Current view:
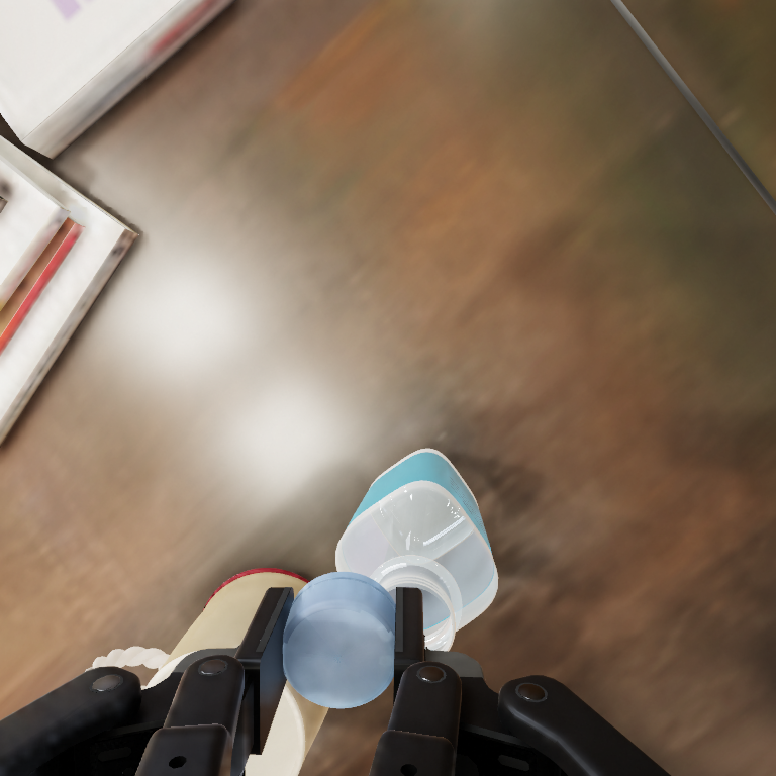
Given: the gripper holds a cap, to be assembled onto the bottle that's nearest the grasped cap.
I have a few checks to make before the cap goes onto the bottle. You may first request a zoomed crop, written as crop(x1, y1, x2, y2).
crop(130, 380, 520, 770)
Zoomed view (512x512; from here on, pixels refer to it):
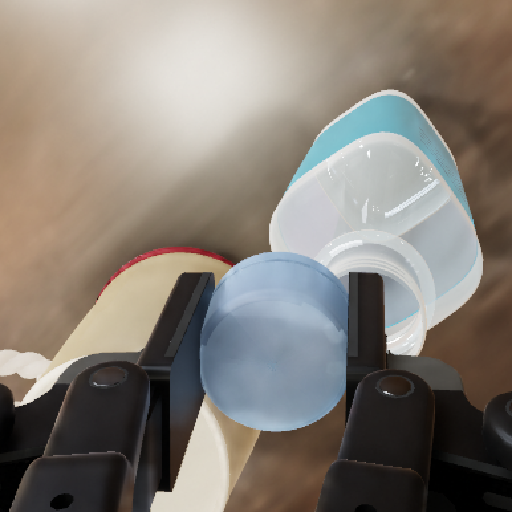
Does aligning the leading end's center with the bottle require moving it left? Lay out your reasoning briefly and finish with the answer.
Leading end at (280, 318), bottle at (366, 325)
Gap along the axis ≈ 10.4 mm
Pushed straight on, it lands at (288, 297)
Its miss has a component of 82.3 px left
Scale that way ≈ 4.46 px/mm
Offset = 82.3 / 4.46 = 18.5 mm
So: no
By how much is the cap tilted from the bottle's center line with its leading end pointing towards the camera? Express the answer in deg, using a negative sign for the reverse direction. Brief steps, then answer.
Leading end at (280, 318)
10 mm back along its center line: (276, 346)
If it were straight, that would be at (272, 340)
The difference has a component of 5.3 px away from the camera
At about 4.89 px/mm, that's 5.3 / 4.89 = 1.1 mm
Its back end leans asin(1.1 / 10) = 6° that way, so its leading end points towards the camera
So: 6
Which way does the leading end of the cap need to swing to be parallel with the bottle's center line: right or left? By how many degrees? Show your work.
Leading end at (280, 318)
10 mm back along its center line: (276, 346)
If it were straight, that would be at (272, 340)
The difference has a component of 5.0 px right
At about 5.02 px/mm, that's 5.0 / 5.02 = 1.0 mm
Its back end leans asin(1.0 / 10) = 6° that way, so its leading end points left
So: 6° right
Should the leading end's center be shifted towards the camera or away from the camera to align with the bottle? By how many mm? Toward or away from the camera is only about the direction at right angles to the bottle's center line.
1.7 mm away
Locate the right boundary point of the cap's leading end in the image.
(352, 332)
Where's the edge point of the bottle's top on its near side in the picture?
(380, 268)
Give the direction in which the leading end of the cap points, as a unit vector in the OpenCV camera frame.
[0.02, -0.17, 0.99]
